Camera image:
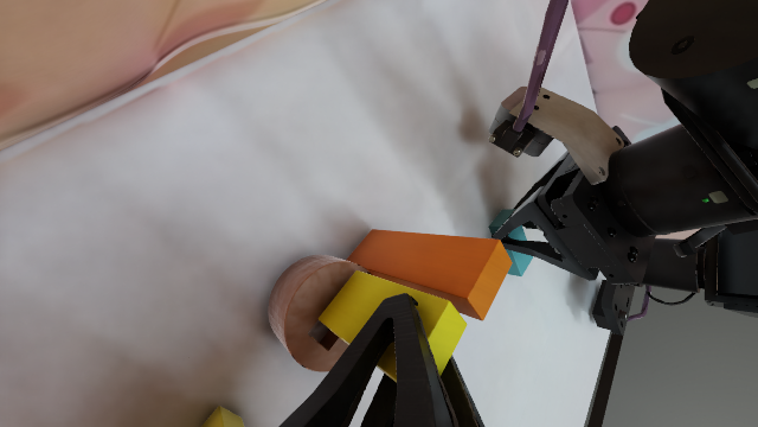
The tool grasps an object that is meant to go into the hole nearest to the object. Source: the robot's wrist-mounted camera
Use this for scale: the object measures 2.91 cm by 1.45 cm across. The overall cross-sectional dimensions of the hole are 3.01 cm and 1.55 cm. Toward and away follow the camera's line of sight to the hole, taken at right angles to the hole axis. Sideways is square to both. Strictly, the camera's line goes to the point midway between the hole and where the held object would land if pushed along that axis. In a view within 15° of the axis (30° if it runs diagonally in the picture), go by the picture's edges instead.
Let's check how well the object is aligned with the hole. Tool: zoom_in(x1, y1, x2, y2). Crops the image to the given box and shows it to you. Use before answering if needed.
zoom_in(260, 210, 470, 420)
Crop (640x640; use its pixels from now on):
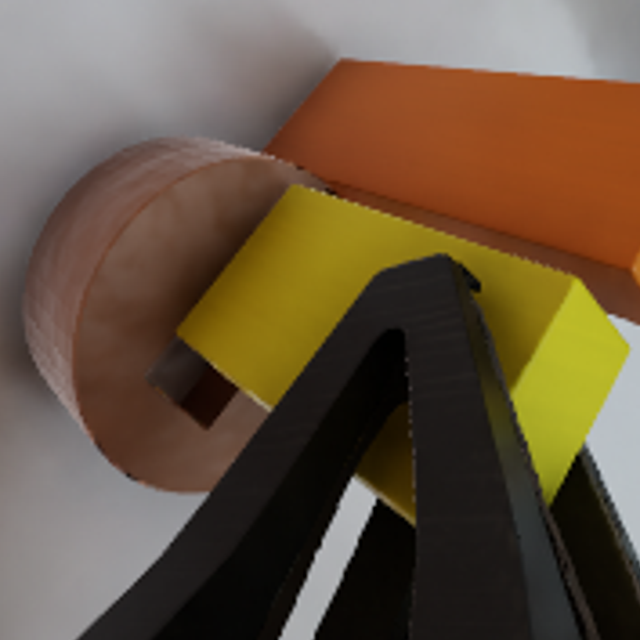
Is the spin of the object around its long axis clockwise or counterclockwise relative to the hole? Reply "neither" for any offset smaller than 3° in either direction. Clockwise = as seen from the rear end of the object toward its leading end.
neither
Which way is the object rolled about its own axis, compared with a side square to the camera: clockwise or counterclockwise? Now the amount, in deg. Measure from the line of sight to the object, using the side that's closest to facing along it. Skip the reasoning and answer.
13° clockwise
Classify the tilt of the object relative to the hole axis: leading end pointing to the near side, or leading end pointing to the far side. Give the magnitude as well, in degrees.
1° to the near side
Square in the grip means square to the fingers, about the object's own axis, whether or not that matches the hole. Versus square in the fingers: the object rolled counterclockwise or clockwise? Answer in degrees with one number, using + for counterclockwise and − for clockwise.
0
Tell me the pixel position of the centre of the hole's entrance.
[240, 322]
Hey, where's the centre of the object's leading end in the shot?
[263, 279]
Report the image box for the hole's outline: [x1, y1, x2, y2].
[141, 218, 325, 432]
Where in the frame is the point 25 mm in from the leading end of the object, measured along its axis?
[352, 328]
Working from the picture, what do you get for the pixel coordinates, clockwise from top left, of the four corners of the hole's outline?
[271, 218], [325, 275], [206, 432], [141, 376]
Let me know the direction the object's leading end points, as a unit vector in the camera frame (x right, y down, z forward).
[-0.59, -0.01, 0.81]
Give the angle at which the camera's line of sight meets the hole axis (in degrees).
34
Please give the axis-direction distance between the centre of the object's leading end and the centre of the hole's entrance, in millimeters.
0.9
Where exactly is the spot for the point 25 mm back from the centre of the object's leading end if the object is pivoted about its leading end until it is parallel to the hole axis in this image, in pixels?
[351, 327]
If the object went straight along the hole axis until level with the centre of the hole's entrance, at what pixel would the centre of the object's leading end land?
[260, 278]
